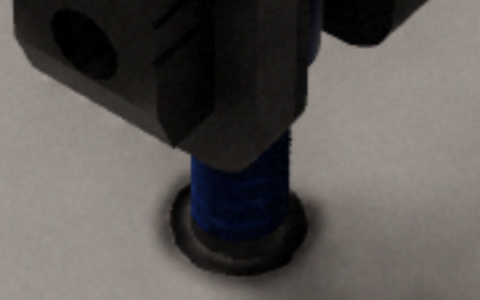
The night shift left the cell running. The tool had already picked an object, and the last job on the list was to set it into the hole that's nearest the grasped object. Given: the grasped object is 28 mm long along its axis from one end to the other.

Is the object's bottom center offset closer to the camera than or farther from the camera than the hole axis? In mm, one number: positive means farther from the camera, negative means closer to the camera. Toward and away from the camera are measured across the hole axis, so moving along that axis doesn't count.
0

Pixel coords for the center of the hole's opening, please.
[238, 221]

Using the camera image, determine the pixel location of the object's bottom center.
[240, 209]

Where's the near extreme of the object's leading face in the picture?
[233, 245]

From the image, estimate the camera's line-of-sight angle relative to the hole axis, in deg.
39

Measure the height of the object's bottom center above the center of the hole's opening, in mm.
1

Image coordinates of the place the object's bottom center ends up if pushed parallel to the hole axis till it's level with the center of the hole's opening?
[238, 217]

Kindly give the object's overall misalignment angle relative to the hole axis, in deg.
7
